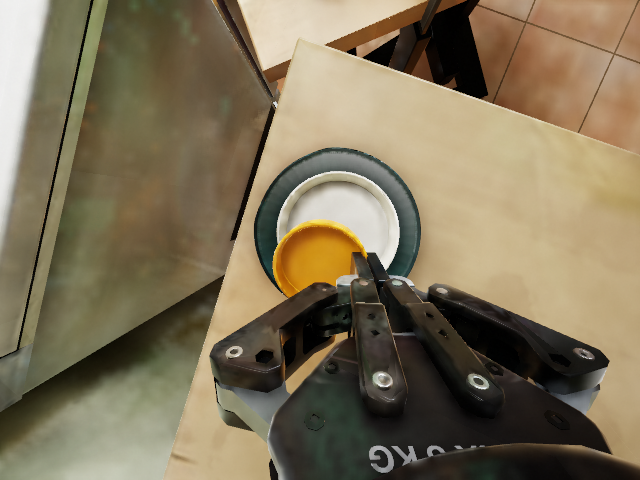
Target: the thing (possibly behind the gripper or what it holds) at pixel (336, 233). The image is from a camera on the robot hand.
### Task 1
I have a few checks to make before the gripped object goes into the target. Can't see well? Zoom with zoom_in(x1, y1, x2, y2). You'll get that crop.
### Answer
zoom_in(170, 100, 460, 390)
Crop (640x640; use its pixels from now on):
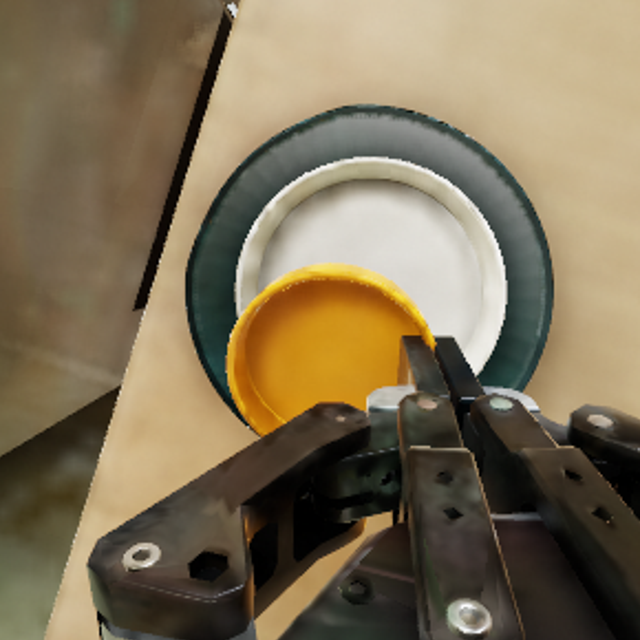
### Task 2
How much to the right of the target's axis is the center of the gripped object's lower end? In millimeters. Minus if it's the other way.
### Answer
-10.2
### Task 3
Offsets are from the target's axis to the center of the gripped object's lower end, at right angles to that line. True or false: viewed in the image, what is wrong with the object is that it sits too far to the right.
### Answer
False
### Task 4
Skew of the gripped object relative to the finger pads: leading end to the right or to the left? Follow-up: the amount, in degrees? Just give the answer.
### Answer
right, 6°
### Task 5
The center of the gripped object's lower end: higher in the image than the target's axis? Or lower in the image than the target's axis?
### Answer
lower
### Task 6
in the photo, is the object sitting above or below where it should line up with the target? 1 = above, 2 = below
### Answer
2
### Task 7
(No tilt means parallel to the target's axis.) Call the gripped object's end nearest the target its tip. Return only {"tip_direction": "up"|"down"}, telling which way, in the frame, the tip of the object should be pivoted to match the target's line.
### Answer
{"tip_direction": "down"}
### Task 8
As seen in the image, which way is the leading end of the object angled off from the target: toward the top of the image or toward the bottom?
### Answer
top
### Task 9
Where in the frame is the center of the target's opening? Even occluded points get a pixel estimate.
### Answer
(367, 295)
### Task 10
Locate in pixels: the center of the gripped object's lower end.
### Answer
(334, 356)
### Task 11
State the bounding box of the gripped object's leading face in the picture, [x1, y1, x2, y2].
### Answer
[238, 261, 433, 441]
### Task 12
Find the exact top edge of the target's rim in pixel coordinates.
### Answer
(368, 164)
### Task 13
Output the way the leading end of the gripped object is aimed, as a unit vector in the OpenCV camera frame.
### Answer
[0.08, -0.33, 0.94]
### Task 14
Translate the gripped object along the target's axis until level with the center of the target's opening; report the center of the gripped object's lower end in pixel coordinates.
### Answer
(338, 337)
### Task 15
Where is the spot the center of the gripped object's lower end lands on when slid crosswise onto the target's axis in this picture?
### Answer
(369, 307)
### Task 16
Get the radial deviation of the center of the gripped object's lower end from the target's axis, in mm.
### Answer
18.1 mm
